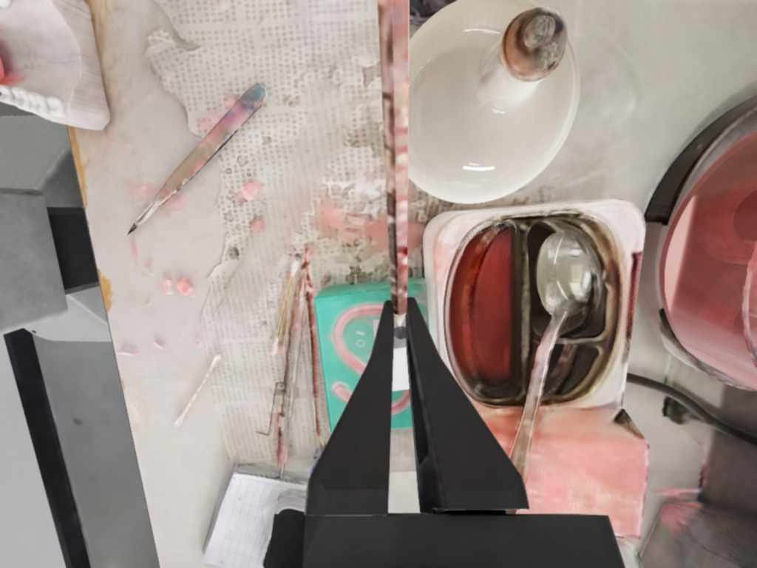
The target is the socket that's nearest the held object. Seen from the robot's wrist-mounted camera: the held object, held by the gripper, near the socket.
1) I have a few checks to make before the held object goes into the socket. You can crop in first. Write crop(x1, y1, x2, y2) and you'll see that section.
crop(330, 280, 450, 400)
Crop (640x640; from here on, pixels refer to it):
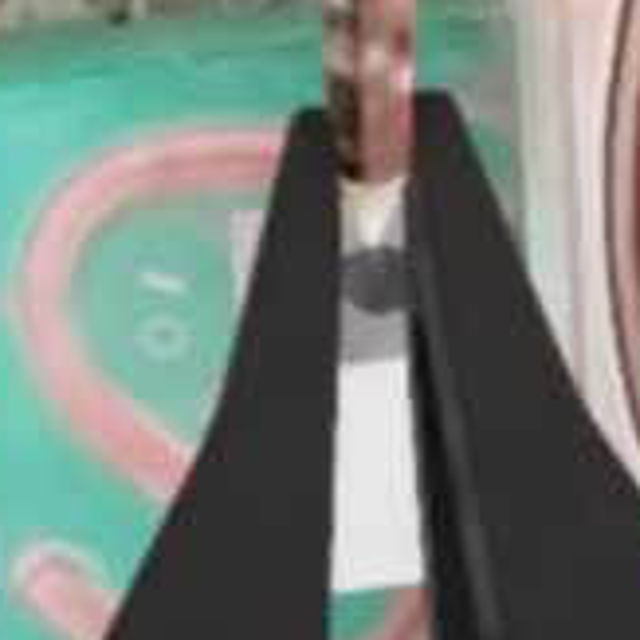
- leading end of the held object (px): (373, 245)
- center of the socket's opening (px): (380, 278)
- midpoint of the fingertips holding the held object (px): (368, 135)
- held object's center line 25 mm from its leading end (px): (369, 36)
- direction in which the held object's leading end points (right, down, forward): [0.06, 0.72, 0.69]
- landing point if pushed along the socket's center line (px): (372, 366)

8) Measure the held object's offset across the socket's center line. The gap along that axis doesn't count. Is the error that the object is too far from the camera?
No

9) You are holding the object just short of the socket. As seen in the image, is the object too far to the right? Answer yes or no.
No

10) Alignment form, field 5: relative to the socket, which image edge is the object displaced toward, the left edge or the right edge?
Left edge

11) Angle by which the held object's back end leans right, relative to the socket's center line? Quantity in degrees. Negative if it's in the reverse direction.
-1.2

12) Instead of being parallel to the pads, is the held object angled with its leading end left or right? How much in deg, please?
right, 2.2 deg

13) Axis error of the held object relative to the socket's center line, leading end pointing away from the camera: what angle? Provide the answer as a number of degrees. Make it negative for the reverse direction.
+2.2

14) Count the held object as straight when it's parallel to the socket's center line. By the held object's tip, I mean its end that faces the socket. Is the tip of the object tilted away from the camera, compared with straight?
Yes
